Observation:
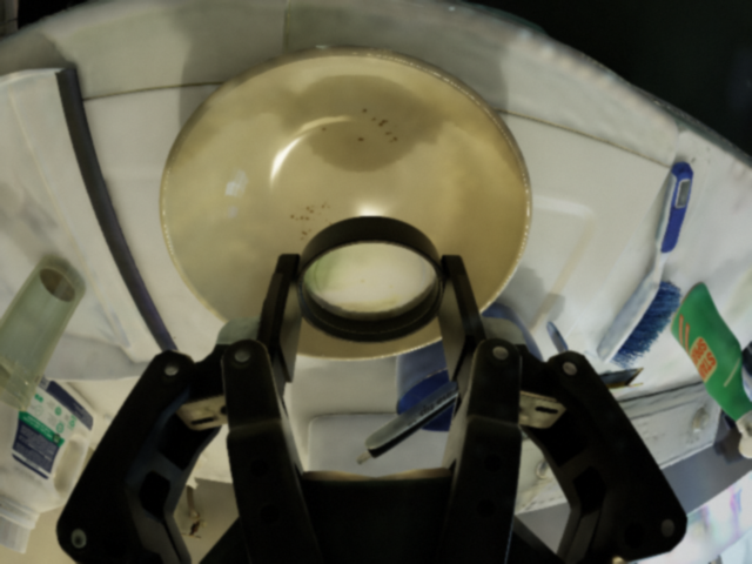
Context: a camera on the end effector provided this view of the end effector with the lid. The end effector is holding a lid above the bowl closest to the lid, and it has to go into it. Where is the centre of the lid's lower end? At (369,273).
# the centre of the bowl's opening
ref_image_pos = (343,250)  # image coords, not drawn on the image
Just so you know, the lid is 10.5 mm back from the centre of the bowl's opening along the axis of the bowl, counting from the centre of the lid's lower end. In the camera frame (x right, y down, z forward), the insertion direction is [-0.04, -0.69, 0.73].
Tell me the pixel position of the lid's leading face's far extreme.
(368,318)

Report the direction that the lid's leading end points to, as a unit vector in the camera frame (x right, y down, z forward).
[-0.04, -0.71, 0.71]

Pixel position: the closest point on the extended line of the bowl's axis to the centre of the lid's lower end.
(342,269)

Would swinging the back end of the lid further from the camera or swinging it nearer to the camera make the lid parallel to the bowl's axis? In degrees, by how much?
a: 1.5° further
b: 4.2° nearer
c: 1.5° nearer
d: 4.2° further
c

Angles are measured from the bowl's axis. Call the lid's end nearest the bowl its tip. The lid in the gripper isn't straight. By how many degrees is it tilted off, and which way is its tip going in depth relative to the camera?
1.5°, tip toward the camera

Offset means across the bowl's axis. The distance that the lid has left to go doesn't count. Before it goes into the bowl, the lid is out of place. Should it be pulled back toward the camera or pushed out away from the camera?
Pulled back

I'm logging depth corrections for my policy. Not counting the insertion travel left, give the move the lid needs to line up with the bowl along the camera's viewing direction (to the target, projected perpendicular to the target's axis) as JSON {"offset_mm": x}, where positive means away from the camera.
{"offset_mm": -2.0}
